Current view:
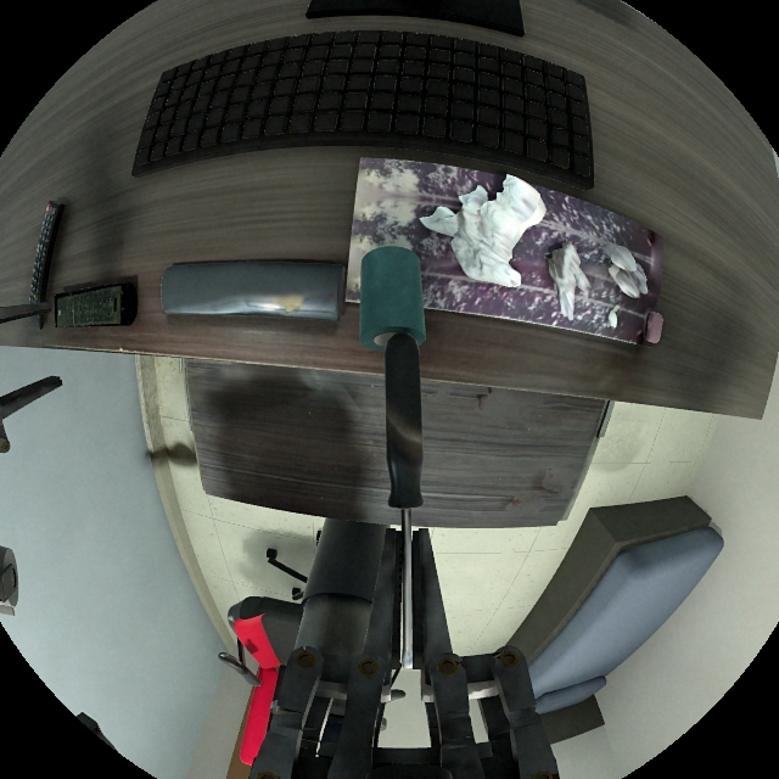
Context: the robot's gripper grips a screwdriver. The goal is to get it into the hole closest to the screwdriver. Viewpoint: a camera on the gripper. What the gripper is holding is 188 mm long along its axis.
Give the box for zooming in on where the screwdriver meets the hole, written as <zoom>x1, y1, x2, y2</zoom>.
<zoom>280, 260, 490, 470</zoom>
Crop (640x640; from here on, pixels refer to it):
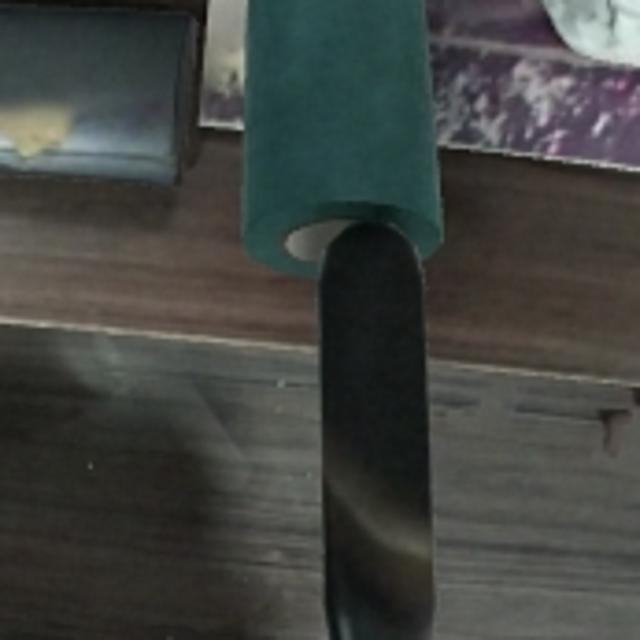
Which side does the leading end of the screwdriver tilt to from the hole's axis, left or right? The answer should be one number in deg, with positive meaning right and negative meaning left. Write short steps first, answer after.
Leading end at (369, 224)
50 mm back along its center line: (377, 516)
If it were straight, that would be at (379, 515)
The difference has a component of 1.8 px left
At about 6.21 px/mm, that's 1.8 / 6.21 = 0.3 mm
Its back end leans asin(0.3 / 50) = 0° that way
Answer: 0
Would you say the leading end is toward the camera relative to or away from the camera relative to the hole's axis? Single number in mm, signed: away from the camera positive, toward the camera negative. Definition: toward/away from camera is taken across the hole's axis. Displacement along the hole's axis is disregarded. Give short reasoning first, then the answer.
Leading end at (369, 224), hole at (342, 243)
Gap along the axis ≈ 0.1 mm
Pushed straight in, it lands at (369, 224)
Its miss has a component of 18.4 px toward the camera
Scale that way ≈ 2.23 px/mm
Offset = 18.4 / 2.23 = 8.3 mm
Answer: -8.3
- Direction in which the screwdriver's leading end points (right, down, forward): [-0.02, -0.98, 0.20]
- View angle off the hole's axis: 67 deg
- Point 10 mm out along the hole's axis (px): (344, 295)
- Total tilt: 2 deg
